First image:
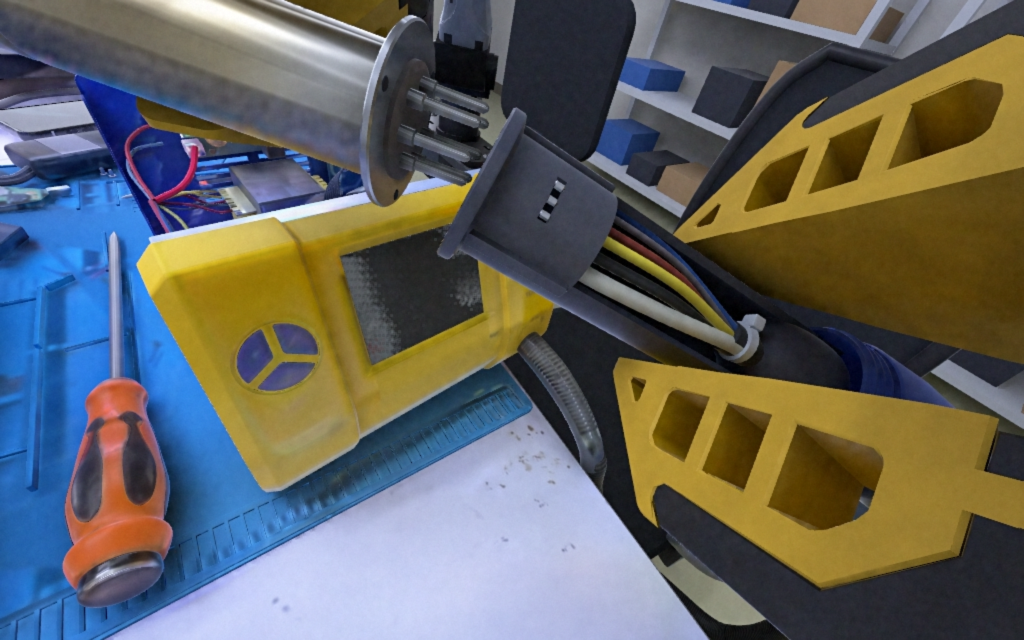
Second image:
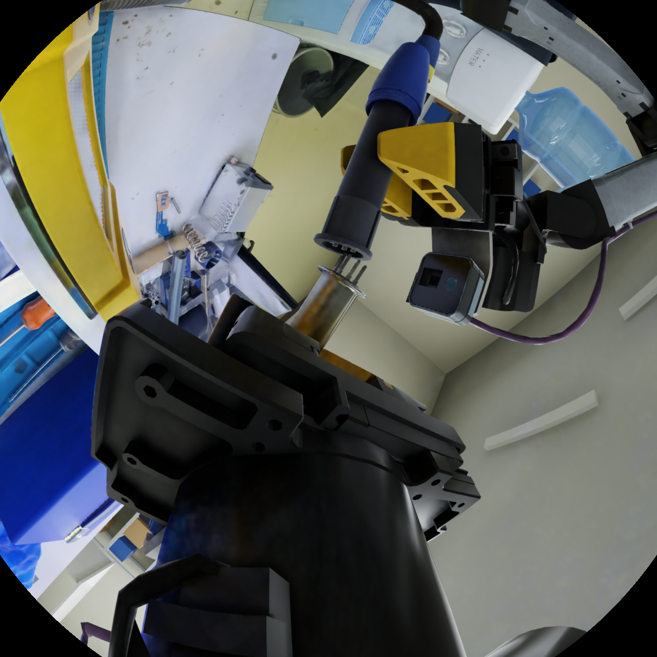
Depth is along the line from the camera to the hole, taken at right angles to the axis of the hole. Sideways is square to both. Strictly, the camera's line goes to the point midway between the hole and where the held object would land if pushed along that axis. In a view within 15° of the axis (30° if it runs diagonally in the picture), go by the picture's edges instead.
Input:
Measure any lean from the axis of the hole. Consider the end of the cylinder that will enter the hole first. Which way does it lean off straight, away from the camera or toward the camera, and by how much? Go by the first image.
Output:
Toward the camera, 7.4°
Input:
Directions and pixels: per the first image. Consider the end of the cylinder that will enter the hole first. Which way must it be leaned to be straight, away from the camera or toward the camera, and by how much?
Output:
Away from the camera, 7.4°
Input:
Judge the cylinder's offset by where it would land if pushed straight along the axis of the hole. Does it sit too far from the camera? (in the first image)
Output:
No.
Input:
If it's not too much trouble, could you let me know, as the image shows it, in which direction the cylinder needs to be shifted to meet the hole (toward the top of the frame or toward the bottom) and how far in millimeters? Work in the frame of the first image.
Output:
Toward the bottom of the frame, 5 mm
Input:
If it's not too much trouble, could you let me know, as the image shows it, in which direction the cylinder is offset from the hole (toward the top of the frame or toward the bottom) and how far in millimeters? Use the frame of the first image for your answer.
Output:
Toward the top of the frame, 5 mm
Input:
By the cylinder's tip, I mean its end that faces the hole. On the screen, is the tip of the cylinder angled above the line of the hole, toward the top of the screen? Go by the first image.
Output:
Yes
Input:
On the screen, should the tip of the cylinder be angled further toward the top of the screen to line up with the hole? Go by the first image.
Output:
No
